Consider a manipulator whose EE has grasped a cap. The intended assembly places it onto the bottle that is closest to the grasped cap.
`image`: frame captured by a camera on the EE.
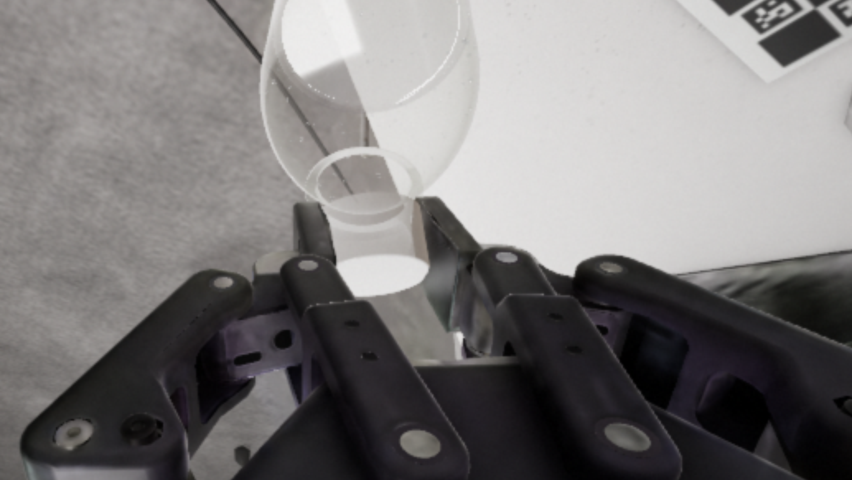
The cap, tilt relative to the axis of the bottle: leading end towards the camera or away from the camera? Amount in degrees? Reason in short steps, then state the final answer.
If it were straight, the cap would be seen about 47° from end-on
It's seen about 64° from end-on
Its rear end leans 64 - 47 = 17° away from the camera, so its leading end points towards the camera
Answer: towards, 17°
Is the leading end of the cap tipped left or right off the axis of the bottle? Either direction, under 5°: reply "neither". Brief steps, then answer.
Leading end at (365, 218)
10 mm back along its center line: (369, 251)
If it were straight, that would be at (365, 246)
The difference has a component of 4.8 px right
At about 3.81 px/mm, that's 4.8 / 3.81 = 1.3 mm
Its rear end leans asin(1.3 / 10) = 7° that way, so its leading end points left
Answer: left
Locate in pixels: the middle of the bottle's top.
(362, 195)
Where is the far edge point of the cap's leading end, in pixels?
(363, 240)
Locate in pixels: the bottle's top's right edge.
(423, 195)
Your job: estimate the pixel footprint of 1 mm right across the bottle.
3.6
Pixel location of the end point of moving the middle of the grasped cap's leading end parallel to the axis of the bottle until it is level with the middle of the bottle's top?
(366, 195)
